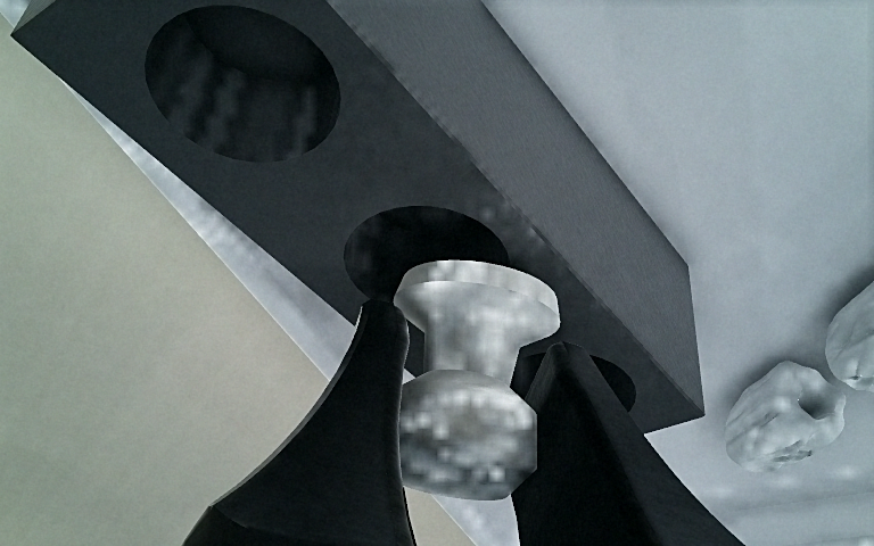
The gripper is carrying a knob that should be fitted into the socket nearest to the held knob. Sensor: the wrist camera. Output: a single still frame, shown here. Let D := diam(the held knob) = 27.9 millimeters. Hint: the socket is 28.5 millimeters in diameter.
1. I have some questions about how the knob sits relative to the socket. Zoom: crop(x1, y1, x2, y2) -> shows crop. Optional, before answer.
crop(230, 70, 690, 530)
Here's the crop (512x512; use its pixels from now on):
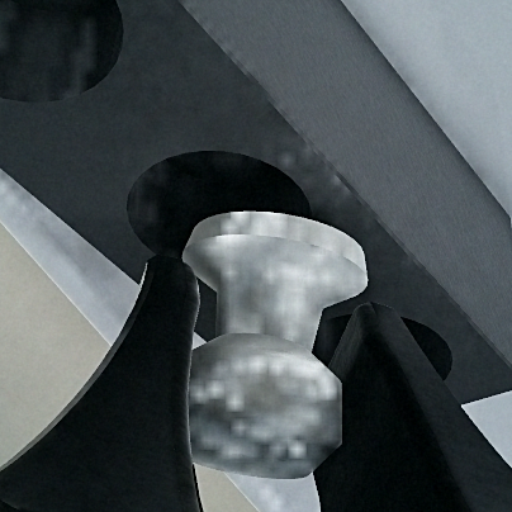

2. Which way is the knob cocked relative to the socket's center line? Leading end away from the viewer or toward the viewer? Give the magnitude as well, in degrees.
19° toward

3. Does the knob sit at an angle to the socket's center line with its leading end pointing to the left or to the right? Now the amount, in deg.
4° right

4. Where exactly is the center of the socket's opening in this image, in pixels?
x=219, y=216

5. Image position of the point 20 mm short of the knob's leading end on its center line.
x=258, y=374

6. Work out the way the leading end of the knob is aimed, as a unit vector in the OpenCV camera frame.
[0.15, -0.92, 0.37]

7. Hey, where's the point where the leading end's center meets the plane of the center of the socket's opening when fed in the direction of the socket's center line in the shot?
x=279, y=222

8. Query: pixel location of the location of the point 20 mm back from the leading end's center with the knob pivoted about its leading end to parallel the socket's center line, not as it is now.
x=270, y=356
